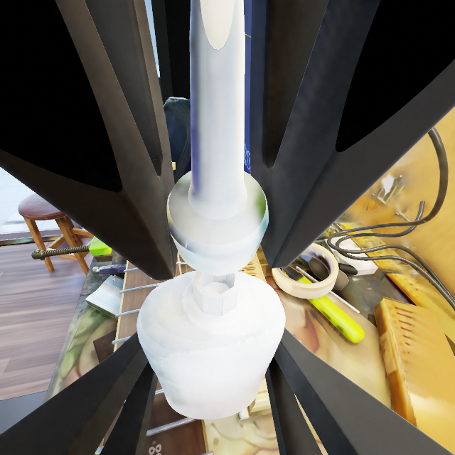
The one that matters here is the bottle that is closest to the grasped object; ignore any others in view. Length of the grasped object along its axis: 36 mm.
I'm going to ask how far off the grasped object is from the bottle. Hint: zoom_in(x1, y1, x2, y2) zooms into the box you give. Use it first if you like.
zoom_in(100, 30, 380, 310)
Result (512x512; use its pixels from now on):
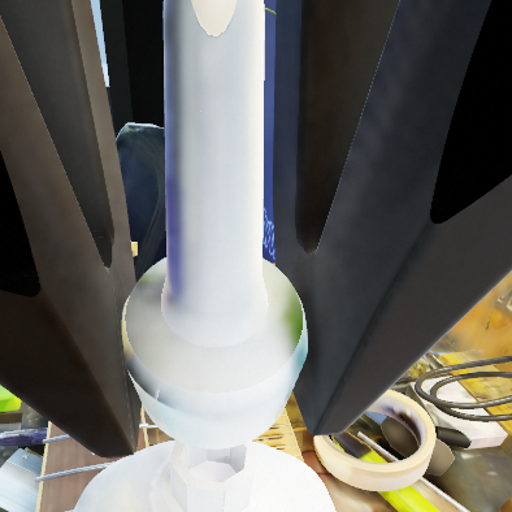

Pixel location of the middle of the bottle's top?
[213, 453]

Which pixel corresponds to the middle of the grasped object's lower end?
[215, 373]

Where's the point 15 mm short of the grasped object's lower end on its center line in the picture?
[214, 284]

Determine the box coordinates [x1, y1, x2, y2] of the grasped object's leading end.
[137, 310, 290, 449]

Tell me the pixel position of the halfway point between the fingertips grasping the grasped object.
[218, 398]

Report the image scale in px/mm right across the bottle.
7.2

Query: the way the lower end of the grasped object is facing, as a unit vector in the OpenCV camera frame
[-0.04, 0.47, 0.88]

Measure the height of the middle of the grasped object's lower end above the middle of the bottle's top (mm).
17 mm

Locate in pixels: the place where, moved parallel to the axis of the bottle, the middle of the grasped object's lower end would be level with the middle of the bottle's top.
[211, 468]

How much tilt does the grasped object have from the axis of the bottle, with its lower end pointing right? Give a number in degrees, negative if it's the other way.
1

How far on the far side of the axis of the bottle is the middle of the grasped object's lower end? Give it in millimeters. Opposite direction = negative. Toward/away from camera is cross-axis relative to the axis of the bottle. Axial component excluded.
-2

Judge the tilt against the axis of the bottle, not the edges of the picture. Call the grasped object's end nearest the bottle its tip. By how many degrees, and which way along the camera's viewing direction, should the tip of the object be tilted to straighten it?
23° toward the camera

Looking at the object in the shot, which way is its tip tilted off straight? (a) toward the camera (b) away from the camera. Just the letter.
b
